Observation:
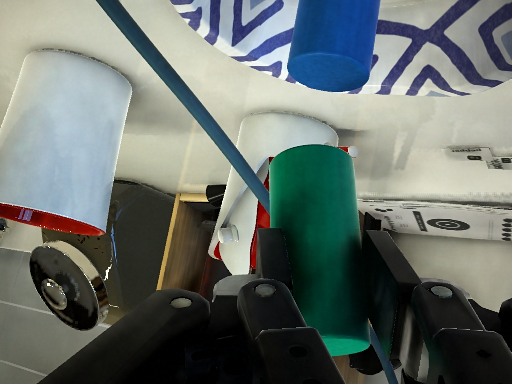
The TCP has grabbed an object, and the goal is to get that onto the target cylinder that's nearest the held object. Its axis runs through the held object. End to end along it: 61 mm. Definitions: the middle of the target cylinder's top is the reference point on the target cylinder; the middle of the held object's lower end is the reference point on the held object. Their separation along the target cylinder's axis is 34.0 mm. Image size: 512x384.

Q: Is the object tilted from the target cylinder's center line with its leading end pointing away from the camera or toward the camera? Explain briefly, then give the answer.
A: If it were straight, the object would be seen about 73° from end-on
It's seen about 61° from end-on
Its rear end leans 73 - 61 = 12° toward the camera, so its leading end points away from the camera
Answer: Away
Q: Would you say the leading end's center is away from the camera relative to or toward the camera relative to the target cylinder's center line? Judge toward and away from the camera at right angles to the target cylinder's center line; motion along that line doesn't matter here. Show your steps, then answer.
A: Leading end at [311, 164], target cylinder at [327, 75]
Gap along the axis ≈ 34.0 mm
Pushed straight on, it lands at [326, 72]
Its miss has a component of 2.3 px toward the camera
Scale that way ≈ 1.27 px/mm
Offset = 2.3 / 1.27 = 1.8 mm
Answer: Toward
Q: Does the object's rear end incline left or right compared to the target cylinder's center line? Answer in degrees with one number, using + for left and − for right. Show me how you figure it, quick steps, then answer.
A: Leading end at [311, 164]
50 mm back along its center line: [319, 311]
If it were straight, that would be at [285, 314]
The difference has a component of 31.6 px right
At about 3.28 px/mm, that's 31.6 / 3.28 = 9.6 mm
Its rear end leans asin(9.6 / 50) = 11° that way, so its leading end points left
Answer: -11
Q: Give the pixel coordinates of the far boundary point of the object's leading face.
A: [309, 183]
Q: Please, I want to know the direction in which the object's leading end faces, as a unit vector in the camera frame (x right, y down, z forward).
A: [-0.01, -0.90, 0.45]
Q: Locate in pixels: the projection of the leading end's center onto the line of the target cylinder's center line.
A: [312, 166]
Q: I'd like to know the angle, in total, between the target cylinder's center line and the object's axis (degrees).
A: 17
